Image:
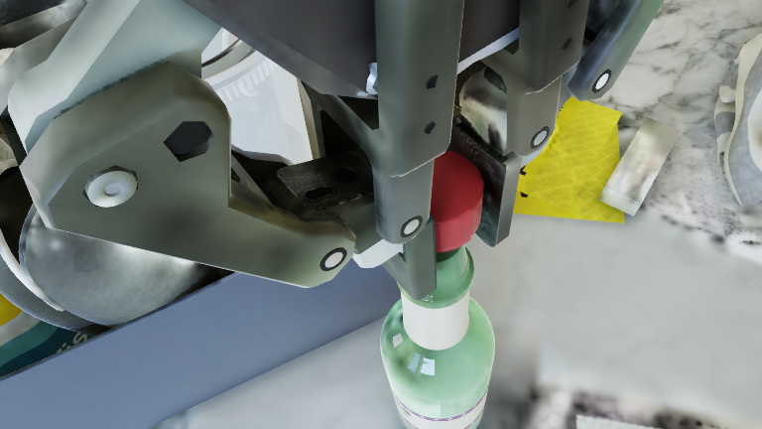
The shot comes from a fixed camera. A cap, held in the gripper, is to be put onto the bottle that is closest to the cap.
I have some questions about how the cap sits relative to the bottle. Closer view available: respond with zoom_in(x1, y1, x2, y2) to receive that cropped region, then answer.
zoom_in(380, 140, 520, 280)
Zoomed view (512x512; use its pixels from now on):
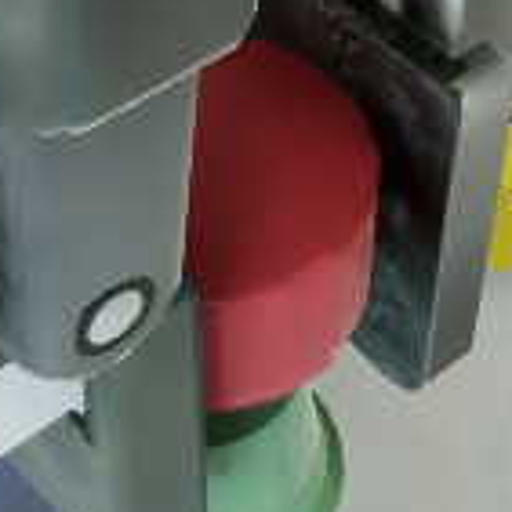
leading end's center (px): (213, 278)
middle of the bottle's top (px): (193, 353)
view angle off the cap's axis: 34°
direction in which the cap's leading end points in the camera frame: [0.12, 0.57, 0.82]
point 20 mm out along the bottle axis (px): (186, 206)
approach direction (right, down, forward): [0.11, 0.56, 0.82]
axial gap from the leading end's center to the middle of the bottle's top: 11.5 mm
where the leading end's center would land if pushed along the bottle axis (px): (215, 359)
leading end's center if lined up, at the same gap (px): (190, 273)
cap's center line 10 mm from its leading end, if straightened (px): (210, 200)
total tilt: 1°
